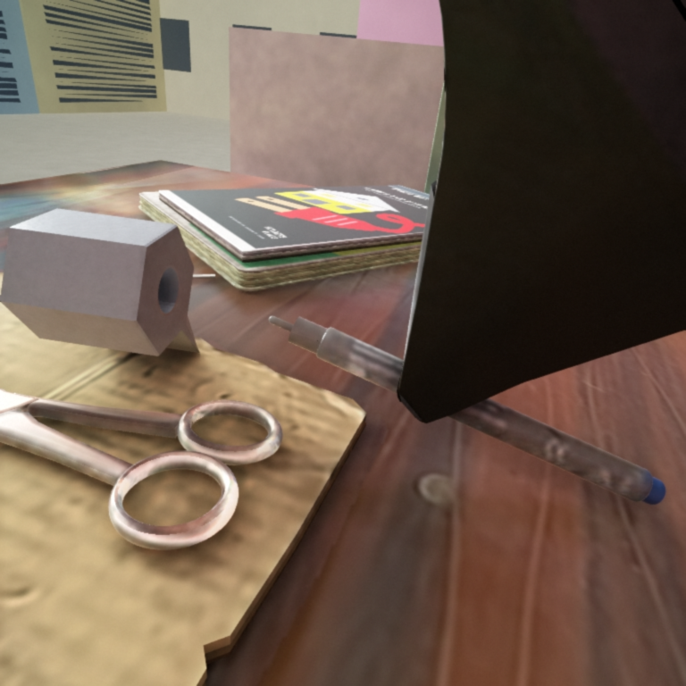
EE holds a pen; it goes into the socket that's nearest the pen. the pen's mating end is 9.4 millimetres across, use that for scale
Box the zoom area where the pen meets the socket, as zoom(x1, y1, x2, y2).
zoom(90, 170, 410, 490)
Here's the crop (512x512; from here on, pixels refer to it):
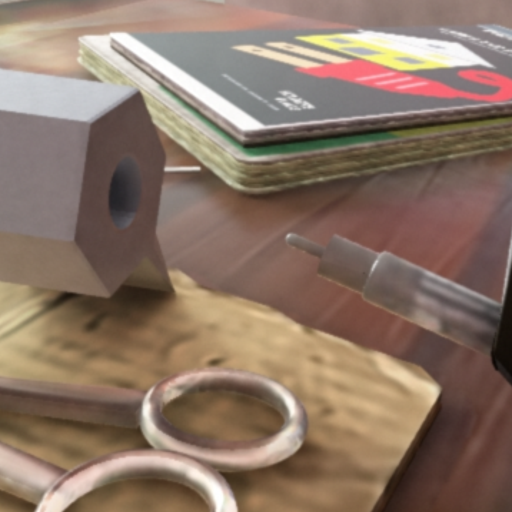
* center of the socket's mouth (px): [125, 193]
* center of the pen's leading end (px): [286, 237]
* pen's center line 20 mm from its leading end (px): [389, 283]
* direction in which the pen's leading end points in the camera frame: [-0.91, -0.41, 0.06]
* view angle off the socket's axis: 66 deg
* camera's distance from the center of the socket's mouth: 14.6 cm
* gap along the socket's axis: 30.4 mm
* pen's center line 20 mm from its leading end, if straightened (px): [398, 253]
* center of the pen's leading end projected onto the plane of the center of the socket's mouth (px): [119, 213]

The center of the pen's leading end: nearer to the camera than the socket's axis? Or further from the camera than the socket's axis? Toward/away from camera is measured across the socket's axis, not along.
nearer

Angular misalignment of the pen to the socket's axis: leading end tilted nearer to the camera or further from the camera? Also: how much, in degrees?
1 deg further

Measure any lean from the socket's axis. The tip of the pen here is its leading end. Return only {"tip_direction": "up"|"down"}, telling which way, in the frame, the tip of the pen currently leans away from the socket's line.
{"tip_direction": "up"}

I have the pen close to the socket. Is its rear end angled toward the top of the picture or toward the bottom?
Bottom
